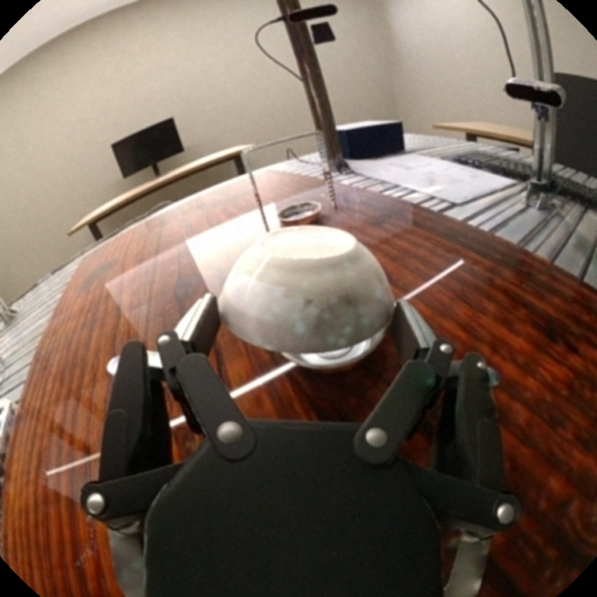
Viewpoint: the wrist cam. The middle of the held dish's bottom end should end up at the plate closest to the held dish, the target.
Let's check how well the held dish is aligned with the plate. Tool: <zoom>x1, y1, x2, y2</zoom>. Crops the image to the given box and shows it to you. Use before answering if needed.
<zoom>120, 150, 420, 450</zoom>
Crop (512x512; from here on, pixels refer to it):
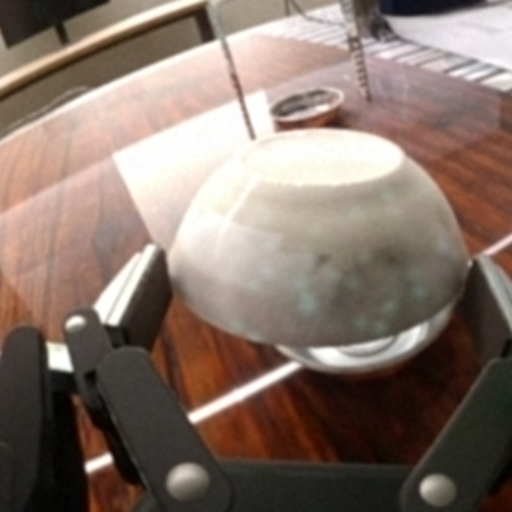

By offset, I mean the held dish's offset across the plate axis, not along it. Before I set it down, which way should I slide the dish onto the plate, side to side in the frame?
Right

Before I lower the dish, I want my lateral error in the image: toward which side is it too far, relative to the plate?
The left.

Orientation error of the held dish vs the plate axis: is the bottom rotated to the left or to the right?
Left

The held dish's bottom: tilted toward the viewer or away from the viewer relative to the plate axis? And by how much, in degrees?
7° toward

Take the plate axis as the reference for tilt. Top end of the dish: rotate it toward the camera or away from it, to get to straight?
Toward

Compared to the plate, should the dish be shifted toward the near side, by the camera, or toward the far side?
Toward the far side, 6.0 mm.

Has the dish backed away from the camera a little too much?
No
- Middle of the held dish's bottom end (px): (319, 245)
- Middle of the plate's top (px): (356, 289)
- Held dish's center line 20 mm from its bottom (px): (320, 189)
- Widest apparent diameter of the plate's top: 198 px
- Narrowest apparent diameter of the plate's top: 140 px
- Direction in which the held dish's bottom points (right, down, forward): [0.01, 0.85, 0.52]
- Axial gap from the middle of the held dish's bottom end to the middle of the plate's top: 29.3 mm
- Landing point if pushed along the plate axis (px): (335, 305)
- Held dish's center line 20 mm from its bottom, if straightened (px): (307, 194)
